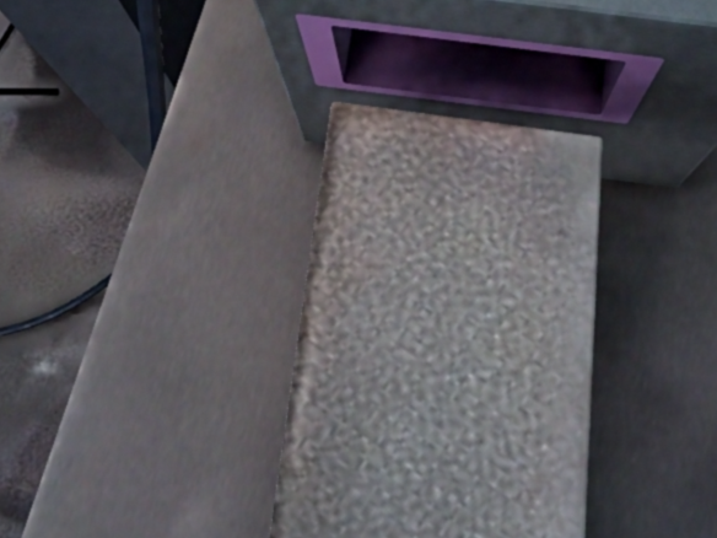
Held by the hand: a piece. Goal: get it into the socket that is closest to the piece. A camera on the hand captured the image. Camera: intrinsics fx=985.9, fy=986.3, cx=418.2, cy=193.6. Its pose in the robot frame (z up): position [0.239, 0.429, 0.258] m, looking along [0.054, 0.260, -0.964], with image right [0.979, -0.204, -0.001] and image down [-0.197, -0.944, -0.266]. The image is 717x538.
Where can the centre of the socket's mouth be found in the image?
[474, 73]
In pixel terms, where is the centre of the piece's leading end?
[463, 142]
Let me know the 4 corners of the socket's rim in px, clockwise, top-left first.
[331, 25], [627, 61], [600, 115], [342, 83]
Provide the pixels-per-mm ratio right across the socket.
4.7
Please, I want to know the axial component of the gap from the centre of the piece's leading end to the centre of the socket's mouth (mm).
15 mm
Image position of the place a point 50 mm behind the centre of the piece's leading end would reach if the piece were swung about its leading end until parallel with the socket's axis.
[433, 380]
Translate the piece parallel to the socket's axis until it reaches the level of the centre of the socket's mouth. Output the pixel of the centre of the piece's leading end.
[472, 75]
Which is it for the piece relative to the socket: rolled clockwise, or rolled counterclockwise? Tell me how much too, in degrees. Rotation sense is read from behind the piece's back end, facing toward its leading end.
clockwise, 1°
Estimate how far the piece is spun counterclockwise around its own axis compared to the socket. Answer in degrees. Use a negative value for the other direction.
-1
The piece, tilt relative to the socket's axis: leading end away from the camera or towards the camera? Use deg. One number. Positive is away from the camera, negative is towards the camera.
+4
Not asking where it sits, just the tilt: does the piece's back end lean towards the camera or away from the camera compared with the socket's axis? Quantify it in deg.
towards, 4°
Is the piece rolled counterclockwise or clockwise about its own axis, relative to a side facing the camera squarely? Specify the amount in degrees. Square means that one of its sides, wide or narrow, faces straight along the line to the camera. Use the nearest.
clockwise, 1°
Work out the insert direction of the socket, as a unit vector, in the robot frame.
[0.33, 0.94, 0.00]
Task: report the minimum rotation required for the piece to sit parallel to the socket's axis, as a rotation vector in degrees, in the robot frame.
[3, -1, 0]
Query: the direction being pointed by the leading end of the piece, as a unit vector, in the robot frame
[0.33, 0.94, -0.06]
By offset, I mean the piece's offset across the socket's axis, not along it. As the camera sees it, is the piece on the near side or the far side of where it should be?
the far side
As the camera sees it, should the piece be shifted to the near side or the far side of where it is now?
the near side
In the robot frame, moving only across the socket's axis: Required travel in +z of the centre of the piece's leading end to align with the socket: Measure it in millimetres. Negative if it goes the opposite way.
+2
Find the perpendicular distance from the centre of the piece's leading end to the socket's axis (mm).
2 mm
